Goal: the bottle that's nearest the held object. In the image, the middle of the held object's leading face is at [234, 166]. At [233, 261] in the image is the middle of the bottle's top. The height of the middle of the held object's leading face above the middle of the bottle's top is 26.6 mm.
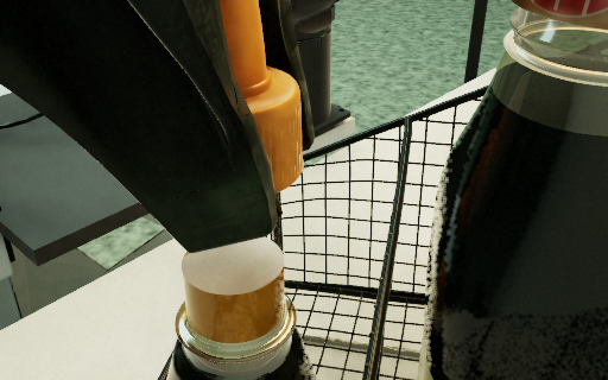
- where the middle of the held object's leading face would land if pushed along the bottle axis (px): [239, 259]
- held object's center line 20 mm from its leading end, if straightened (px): [229, 85]
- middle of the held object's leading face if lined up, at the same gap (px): [226, 168]
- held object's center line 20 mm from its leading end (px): [229, 84]

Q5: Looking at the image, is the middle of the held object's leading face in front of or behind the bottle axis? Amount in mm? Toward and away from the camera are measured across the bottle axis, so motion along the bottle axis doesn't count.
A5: 0.5 mm behind

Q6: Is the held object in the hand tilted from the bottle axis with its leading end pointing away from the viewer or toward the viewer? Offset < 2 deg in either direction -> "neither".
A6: neither
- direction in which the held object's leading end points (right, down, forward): [0.00, 0.85, 0.52]
